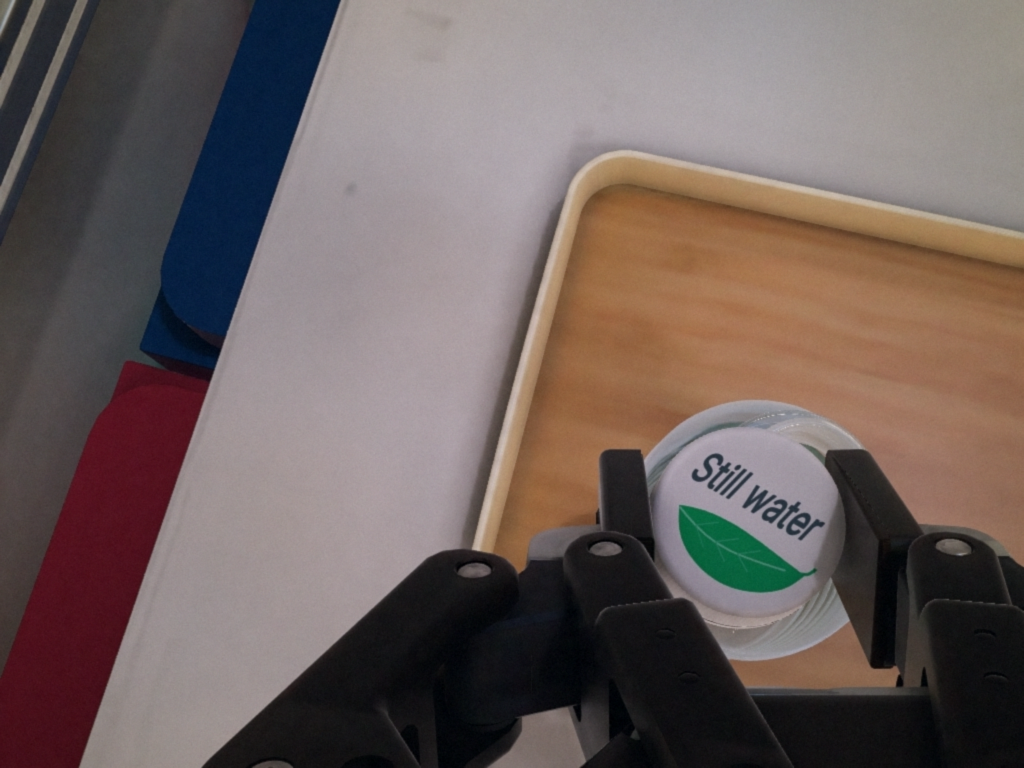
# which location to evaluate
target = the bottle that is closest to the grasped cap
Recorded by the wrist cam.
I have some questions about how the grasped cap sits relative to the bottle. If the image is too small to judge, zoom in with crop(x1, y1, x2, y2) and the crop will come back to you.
crop(510, 268, 1010, 768)
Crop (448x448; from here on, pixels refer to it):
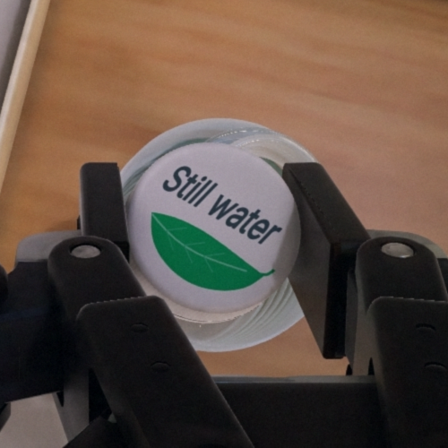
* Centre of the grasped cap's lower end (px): [202, 238]
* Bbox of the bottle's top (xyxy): [204, 133, 330, 255]
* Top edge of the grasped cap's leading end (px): [198, 156]
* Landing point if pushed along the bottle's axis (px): [196, 243]
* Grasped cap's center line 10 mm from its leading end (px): [209, 229]
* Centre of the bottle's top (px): [267, 193]
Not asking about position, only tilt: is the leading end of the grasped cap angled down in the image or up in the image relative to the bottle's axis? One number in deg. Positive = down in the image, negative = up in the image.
3
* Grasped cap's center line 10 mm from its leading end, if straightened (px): [209, 232]
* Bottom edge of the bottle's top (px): [271, 256]
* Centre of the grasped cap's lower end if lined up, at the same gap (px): [276, 186]
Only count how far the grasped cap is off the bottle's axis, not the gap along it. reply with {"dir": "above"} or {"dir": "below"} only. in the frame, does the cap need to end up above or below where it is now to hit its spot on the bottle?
{"dir": "above"}
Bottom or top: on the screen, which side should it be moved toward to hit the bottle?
top
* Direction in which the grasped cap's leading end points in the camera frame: [0.05, 0.28, 0.96]
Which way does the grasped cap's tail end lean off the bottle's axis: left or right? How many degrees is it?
0°
